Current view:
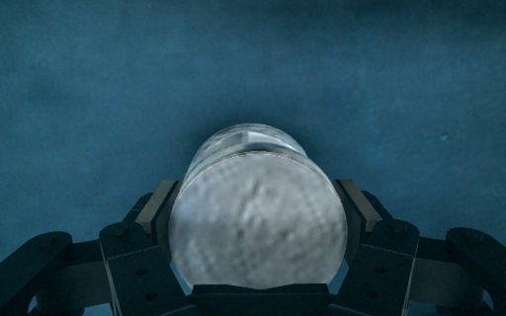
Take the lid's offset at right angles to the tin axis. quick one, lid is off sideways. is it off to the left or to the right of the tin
to the right
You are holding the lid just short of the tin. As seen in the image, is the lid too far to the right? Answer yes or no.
Yes
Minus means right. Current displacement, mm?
-2.3 mm
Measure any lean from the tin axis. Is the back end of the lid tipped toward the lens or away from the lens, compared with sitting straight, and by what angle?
Toward the lens, 5°
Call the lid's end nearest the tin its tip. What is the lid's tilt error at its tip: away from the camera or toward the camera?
The tip is off by 5° away from the camera.
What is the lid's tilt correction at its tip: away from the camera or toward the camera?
The tip needs 5° toward the camera.
